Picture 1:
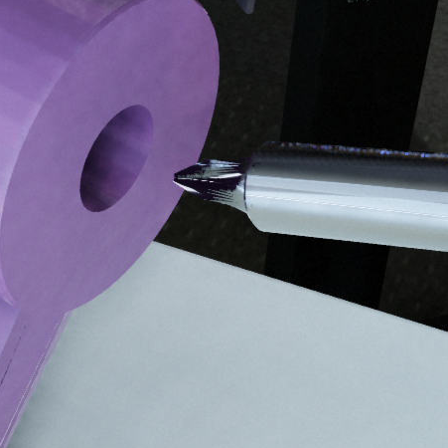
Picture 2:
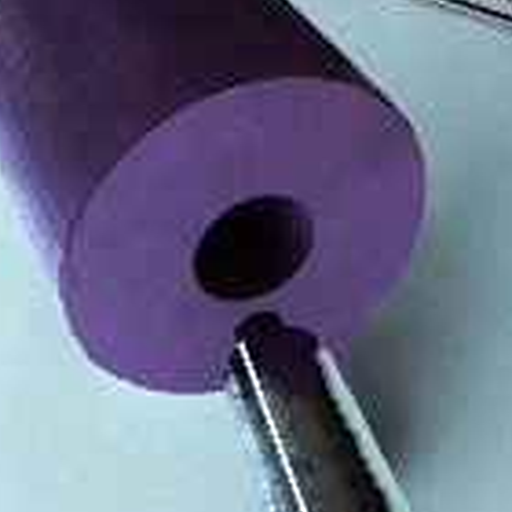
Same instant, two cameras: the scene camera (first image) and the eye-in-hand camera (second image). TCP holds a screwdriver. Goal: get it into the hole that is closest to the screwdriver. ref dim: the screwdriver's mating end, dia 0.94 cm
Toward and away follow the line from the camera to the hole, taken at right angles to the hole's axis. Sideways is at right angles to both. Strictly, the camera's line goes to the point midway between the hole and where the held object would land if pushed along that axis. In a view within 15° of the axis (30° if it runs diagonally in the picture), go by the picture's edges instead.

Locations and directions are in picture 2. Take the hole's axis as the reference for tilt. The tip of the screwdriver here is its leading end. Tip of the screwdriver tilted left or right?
Right
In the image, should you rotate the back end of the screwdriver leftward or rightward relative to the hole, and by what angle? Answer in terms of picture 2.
Rightward, 4°
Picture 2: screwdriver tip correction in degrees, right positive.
-4
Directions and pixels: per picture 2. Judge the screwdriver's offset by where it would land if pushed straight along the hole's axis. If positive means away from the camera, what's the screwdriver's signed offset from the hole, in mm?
-2 mm
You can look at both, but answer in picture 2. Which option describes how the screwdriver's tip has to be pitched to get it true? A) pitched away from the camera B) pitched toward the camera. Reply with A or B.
B
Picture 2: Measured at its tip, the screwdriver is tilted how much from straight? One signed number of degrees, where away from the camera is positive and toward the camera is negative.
+21°
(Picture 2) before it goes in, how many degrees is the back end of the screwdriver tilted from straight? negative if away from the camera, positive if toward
+21°
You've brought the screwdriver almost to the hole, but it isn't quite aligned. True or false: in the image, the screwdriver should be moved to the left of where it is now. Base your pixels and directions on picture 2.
False
